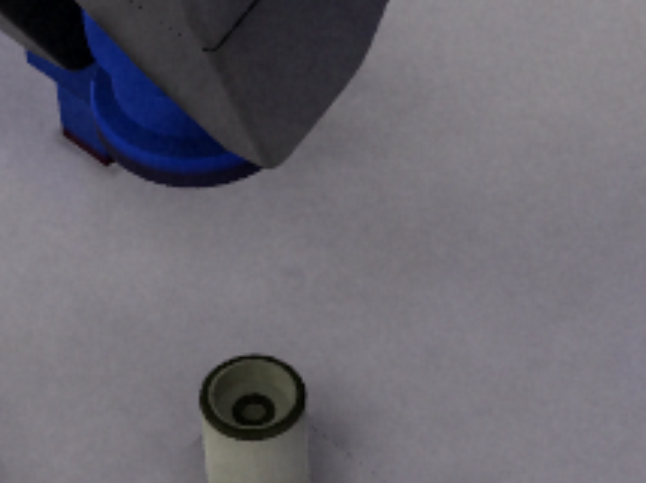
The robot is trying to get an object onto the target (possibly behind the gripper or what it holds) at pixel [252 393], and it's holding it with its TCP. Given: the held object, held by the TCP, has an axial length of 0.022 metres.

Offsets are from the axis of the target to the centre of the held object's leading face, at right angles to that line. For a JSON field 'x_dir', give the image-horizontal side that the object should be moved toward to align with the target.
right
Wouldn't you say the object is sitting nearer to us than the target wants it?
No
